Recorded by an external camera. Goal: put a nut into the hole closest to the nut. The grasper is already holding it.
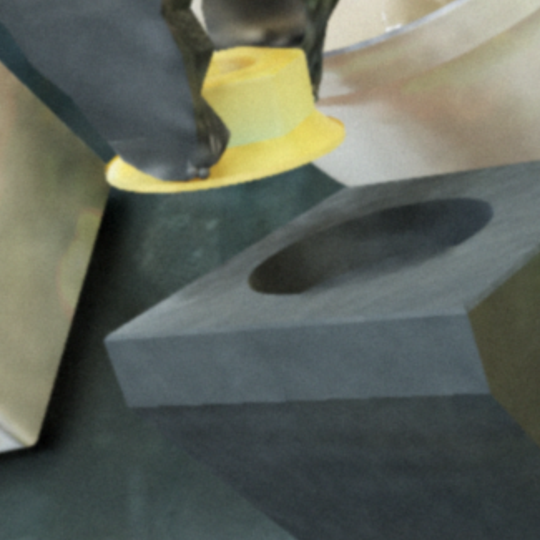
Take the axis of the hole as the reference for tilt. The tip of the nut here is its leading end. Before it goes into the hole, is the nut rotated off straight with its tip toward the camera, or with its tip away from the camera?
It's rotated with its tip away from the camera.

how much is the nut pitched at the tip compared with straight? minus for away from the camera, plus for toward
-4°

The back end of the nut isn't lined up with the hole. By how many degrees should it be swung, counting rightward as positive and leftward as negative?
-7°

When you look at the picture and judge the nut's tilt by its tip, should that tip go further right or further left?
The tip should go further right.

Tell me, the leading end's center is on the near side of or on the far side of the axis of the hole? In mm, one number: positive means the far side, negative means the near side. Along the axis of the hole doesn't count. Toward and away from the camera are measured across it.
+8
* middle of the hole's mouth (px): (370, 244)
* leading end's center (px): (226, 153)
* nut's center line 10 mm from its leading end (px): (213, 85)
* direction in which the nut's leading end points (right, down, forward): [0.15, 0.93, 0.34]
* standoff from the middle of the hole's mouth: 17 mm
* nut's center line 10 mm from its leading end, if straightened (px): (204, 86)
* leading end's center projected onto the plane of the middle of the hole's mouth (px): (263, 264)
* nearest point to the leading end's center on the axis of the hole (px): (335, 129)
